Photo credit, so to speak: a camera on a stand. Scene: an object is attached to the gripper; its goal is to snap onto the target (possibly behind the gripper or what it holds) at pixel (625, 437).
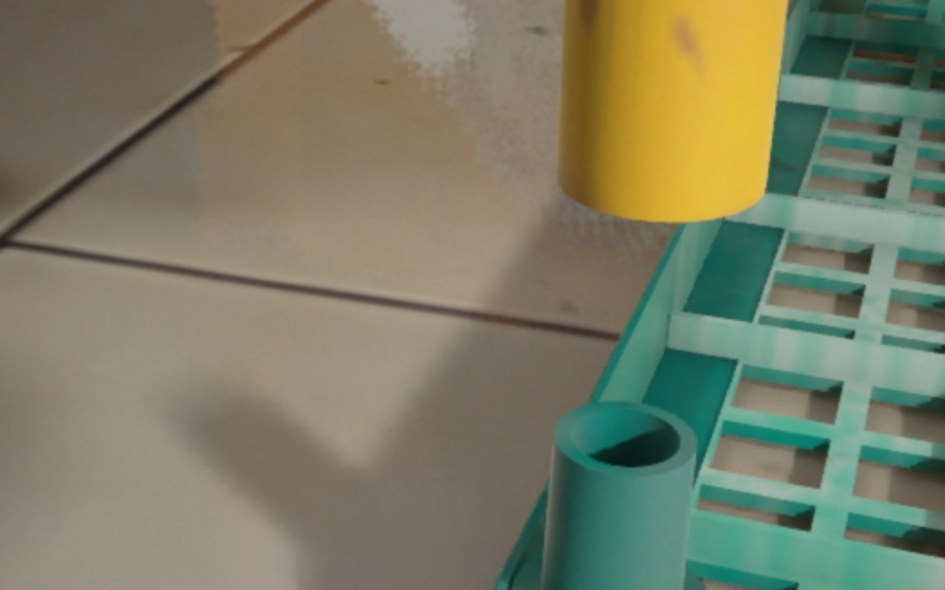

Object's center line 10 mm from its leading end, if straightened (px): [669, 76]
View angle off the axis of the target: 58°
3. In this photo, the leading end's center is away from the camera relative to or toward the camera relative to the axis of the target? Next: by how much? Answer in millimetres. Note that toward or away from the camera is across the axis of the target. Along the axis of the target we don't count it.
Toward, 7.1 mm
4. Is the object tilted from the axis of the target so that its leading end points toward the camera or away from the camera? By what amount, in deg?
Away, 1°
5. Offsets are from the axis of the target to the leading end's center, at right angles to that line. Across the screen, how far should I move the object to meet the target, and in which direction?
1.1 mm to the left
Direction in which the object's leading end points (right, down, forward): [0.00, 0.86, 0.51]
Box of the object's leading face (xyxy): [556, 140, 766, 222]
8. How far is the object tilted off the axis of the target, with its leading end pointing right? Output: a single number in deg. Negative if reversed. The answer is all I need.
1
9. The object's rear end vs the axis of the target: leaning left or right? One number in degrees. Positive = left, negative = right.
1
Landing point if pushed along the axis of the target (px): [632, 473]
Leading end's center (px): [660, 179]
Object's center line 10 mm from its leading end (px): [668, 76]
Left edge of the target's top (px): [553, 430]
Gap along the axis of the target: 33.0 mm
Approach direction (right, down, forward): [-0.01, 0.87, 0.50]
